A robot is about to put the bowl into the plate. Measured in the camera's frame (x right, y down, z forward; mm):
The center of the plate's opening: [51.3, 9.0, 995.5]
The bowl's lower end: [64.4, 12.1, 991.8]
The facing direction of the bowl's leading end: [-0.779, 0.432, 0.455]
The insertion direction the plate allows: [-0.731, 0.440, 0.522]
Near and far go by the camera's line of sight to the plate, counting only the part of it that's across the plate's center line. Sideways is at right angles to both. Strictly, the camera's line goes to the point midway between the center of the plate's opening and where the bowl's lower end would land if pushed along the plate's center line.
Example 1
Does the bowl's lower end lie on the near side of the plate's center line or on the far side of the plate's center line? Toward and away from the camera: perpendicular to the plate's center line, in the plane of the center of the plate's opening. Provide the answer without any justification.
Far side

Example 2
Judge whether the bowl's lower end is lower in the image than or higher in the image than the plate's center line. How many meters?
Lower, 0.0093 m

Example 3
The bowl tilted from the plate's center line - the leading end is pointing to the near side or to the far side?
Near side

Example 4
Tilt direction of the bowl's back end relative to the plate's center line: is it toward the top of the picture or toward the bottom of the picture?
Down
